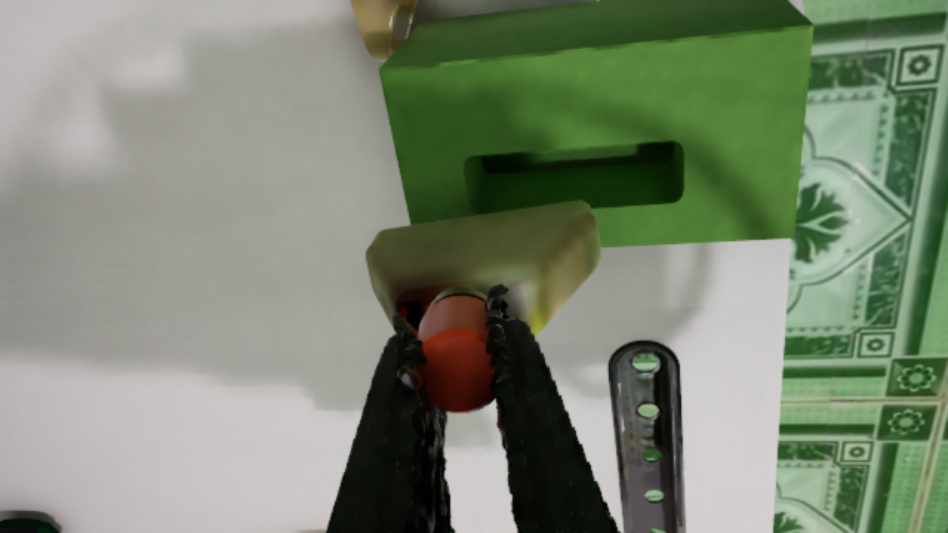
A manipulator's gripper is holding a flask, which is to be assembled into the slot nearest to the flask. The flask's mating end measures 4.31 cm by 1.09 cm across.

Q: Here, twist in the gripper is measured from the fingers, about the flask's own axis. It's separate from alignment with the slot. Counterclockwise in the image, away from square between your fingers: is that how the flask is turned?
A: Yes
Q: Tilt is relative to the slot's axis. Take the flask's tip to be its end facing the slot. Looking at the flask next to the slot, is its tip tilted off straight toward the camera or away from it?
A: Its tip is tilted off away from the camera.
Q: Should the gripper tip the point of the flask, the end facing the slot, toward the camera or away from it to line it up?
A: Toward the camera
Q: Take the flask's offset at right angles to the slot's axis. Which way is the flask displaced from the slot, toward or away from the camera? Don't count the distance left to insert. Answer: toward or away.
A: away
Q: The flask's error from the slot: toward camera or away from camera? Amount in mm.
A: Away from camera, 6.6 mm.
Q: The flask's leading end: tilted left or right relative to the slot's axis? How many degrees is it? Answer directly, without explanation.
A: 1° left
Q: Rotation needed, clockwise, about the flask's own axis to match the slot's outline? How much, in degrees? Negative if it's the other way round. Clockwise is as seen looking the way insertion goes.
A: 4
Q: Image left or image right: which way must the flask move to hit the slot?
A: Image right
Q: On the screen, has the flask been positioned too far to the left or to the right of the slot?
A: It has been positioned too far to the left.
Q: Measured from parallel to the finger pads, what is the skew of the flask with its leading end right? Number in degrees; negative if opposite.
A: 6
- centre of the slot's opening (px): [571, 179]
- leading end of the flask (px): [485, 238]
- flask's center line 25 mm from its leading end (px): [472, 280]
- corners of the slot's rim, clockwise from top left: [461, 156], [684, 139], [683, 203], [470, 215]
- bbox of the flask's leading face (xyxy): [377, 197, 594, 276]
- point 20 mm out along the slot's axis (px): [568, 223]
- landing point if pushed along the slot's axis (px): [497, 194]
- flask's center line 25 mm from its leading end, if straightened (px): [465, 309]
